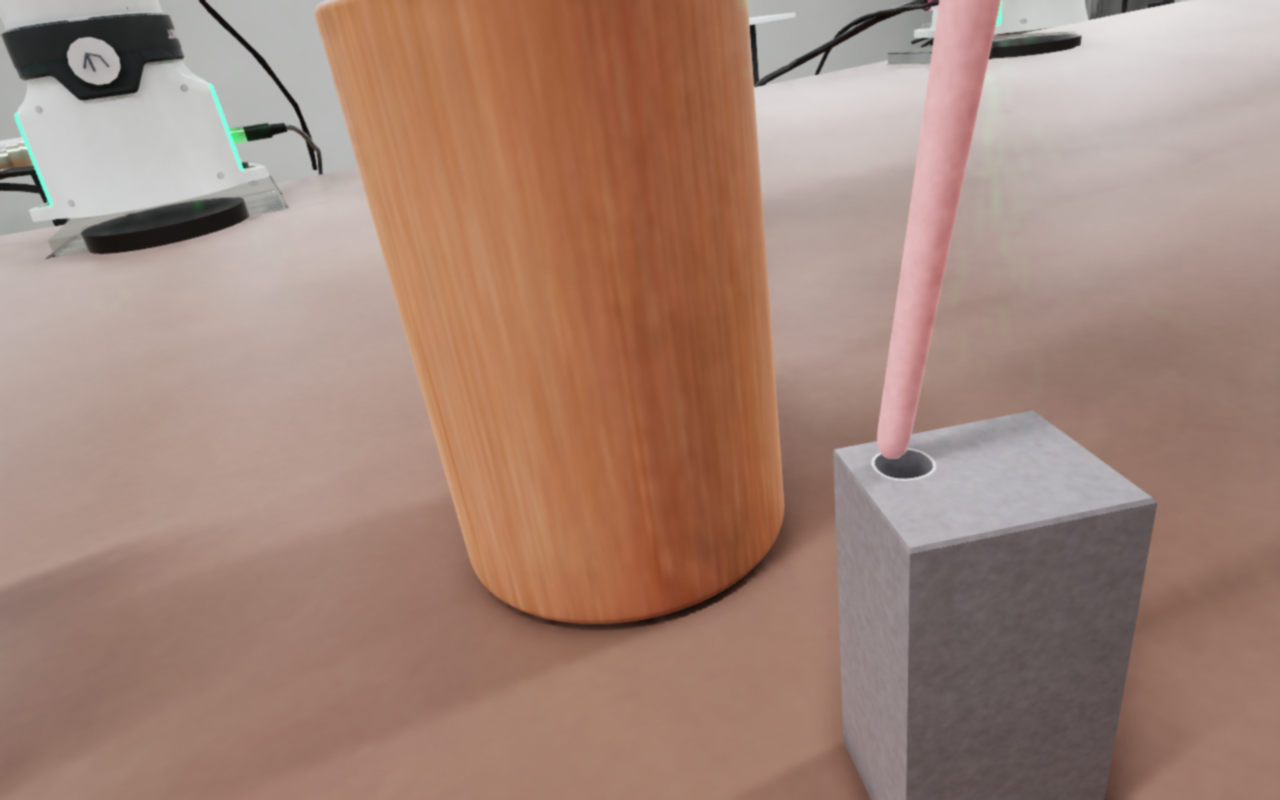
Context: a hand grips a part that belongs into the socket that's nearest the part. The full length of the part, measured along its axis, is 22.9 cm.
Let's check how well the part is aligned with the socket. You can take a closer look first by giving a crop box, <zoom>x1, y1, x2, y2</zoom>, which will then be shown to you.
<zoom>750, 270, 990, 510</zoom>
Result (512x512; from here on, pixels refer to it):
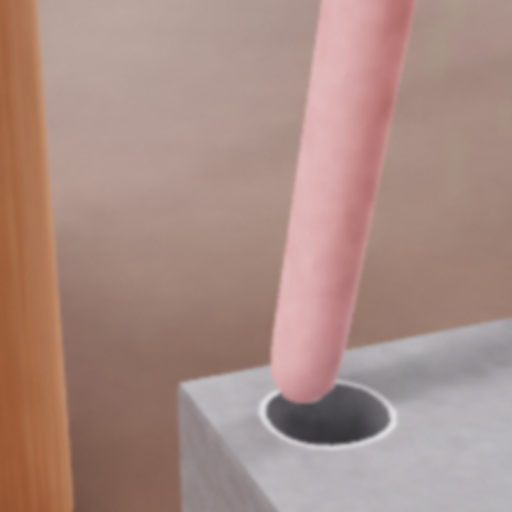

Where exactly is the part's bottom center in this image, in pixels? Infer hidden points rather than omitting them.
(299,397)

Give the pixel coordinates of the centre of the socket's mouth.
(327,413)

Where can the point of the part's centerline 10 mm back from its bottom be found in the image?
(323,260)

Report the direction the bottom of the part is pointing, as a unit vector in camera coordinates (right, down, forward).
[0.02, 0.86, 0.51]

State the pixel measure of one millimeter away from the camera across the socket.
8.4

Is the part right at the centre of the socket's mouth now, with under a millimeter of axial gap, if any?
Yes

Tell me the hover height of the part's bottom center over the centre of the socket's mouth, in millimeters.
1

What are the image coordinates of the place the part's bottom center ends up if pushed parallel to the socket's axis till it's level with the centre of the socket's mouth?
(299,410)

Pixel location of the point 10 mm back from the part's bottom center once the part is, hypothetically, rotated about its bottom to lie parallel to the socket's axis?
(299,255)

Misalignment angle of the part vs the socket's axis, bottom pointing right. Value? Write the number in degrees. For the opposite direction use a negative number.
-8

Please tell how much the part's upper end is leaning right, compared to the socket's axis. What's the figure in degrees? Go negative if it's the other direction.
8

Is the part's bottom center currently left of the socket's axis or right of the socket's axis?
Left

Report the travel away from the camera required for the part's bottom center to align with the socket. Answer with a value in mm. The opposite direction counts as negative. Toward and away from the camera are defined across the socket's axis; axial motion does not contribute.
0

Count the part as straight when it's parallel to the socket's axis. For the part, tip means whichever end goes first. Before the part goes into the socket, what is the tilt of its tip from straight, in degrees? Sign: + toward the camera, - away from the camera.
-2°

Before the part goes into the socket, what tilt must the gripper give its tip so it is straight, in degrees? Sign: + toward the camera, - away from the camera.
+2°
